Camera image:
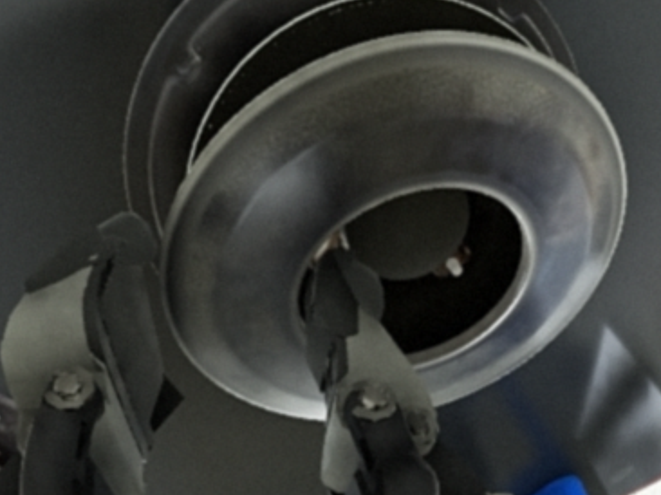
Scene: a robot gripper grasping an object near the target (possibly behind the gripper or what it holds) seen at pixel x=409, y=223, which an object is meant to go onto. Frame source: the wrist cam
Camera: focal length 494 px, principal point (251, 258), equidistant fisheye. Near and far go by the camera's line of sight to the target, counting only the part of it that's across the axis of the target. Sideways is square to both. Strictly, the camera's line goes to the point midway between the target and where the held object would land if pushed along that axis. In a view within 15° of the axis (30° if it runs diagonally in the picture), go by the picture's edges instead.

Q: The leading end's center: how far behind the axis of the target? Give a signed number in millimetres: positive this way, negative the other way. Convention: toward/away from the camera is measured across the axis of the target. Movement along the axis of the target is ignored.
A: +4
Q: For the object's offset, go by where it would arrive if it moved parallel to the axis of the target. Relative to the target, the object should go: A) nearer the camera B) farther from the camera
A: A
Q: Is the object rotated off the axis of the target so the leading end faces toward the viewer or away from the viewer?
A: toward
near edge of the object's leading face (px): (270, 86)
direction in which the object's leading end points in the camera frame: [-0.05, -0.65, 0.76]
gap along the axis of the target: 20 mm
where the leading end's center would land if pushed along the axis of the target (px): (395, 247)
